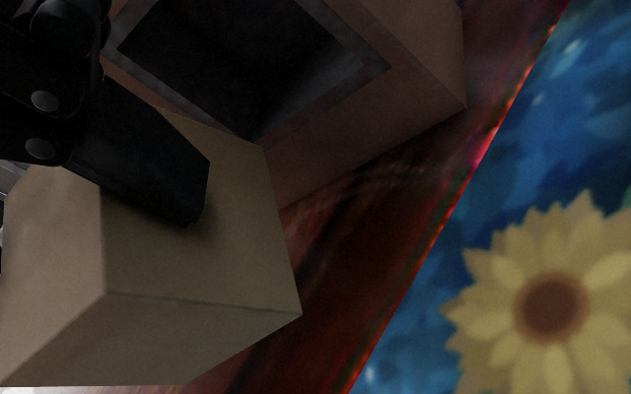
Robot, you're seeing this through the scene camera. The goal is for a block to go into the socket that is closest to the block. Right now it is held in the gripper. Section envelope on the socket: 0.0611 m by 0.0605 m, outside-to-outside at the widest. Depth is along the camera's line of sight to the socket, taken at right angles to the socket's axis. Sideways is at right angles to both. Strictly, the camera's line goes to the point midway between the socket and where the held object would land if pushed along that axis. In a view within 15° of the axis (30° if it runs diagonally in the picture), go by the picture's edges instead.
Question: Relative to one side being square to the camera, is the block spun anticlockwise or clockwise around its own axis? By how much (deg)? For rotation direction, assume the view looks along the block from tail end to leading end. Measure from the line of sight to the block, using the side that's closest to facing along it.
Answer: Clockwise, 33°
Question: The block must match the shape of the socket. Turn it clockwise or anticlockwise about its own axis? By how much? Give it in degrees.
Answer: Anticlockwise, 1°
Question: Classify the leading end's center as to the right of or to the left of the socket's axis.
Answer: Left
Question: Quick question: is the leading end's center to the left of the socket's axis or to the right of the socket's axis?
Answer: Left
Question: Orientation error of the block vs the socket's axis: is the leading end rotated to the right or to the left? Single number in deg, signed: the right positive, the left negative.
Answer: -22
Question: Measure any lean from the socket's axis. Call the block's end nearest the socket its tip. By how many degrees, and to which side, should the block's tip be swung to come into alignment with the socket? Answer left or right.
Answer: 22 degrees, right
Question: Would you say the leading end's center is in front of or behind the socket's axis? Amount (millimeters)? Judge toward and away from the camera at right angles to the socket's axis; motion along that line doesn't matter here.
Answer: Behind, 28.9 mm
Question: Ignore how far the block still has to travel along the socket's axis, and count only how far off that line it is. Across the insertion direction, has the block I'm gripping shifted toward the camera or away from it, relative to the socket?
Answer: It has shifted away from the camera.
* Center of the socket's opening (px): [237, 57]
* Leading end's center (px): [137, 171]
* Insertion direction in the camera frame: [0.13, -0.79, 0.60]
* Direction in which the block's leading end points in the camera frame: [-0.24, -0.83, 0.51]
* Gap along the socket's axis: 38.0 mm
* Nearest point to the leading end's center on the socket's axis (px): [210, 138]
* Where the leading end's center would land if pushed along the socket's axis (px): [170, 93]
